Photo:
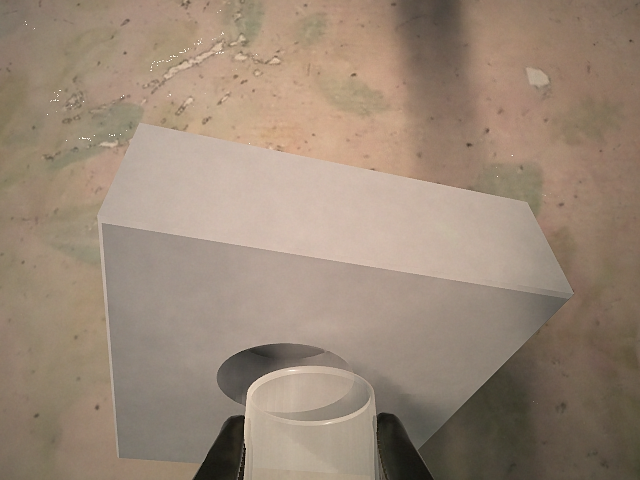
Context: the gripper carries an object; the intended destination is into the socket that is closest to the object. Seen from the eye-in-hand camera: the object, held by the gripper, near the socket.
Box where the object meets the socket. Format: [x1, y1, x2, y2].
[130, 140, 470, 480]
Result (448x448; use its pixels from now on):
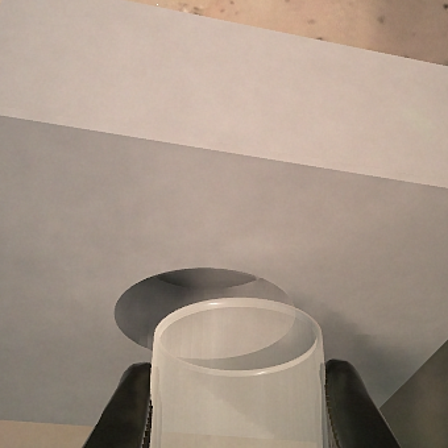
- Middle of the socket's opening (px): (205, 318)
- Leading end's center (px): (238, 338)
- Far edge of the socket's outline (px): (206, 359)
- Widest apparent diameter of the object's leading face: 167 px
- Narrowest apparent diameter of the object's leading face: 75 px
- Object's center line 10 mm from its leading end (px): (238, 404)
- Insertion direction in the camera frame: [-0.02, -0.70, 0.71]
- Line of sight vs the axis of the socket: 61°
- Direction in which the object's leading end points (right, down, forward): [-0.01, -0.73, 0.69]
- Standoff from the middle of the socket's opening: 3.7 mm
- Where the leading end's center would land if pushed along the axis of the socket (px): (238, 315)
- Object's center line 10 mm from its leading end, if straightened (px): (239, 404)
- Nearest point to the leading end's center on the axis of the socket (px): (204, 340)
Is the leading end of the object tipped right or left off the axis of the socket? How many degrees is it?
1° right
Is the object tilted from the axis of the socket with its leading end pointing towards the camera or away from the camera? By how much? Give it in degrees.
2° towards
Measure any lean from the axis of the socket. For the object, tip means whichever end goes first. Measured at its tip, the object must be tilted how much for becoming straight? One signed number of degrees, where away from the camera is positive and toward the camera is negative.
+2°
